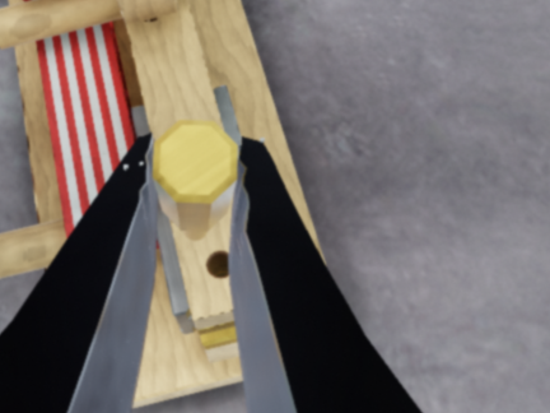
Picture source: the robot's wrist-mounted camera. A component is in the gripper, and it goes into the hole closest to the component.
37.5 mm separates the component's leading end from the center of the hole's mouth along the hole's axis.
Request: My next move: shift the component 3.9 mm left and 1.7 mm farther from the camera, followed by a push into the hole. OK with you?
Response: Not yet. That move goes the wrong way. Swing the component's tail end 2 degrees left and 13 degrees farther from the camera, pivoting on its lower end. Move the component 3.9 mm right and 1.7 mm farther from the camera. Then guide it straight in.
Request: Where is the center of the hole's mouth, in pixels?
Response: [220, 264]
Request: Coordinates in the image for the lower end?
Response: [195, 228]
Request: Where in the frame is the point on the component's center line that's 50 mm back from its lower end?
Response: [195, 191]
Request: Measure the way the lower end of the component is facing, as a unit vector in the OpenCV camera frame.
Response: [0.02, 0.28, 0.96]
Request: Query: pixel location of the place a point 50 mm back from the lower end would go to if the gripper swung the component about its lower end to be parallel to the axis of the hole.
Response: [169, 132]
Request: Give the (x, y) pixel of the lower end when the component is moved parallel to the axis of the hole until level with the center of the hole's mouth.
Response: [207, 273]
